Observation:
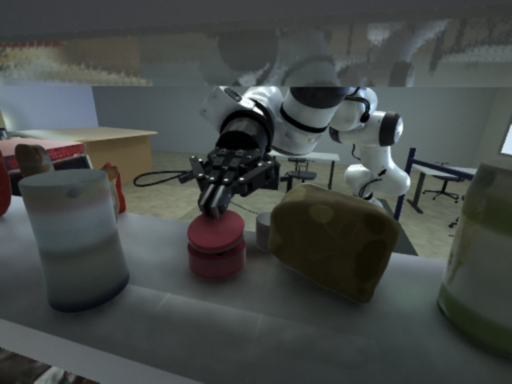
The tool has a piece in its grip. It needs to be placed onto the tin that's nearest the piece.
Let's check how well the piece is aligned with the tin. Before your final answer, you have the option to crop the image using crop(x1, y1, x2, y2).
crop(190, 200, 290, 300)
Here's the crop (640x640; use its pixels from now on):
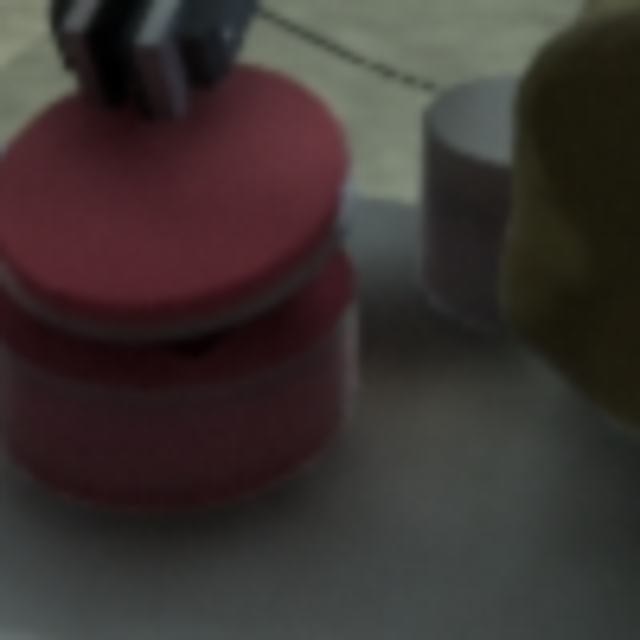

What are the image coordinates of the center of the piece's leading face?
[174, 202]

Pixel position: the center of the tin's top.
[172, 280]

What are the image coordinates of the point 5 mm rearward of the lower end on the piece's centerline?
[170, 182]

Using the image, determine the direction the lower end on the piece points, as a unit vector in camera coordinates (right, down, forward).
[0.05, 0.83, 0.55]

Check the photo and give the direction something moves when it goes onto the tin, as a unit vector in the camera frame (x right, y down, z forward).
[-0.03, 0.95, 0.32]

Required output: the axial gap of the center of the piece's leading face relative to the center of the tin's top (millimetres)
12

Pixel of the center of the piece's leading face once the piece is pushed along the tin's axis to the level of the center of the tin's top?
[175, 261]

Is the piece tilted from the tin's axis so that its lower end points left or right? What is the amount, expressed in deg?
7° right

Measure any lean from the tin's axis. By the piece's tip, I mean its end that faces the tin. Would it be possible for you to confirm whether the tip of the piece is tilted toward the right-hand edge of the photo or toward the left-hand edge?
It is tilted toward the right-hand edge.

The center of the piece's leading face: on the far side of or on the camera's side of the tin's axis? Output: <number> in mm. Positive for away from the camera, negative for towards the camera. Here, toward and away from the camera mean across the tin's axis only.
+6

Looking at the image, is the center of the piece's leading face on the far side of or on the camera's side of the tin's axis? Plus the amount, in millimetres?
6 mm to the far side

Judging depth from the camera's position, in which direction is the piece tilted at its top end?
Toward the camera's position

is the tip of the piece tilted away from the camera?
yes
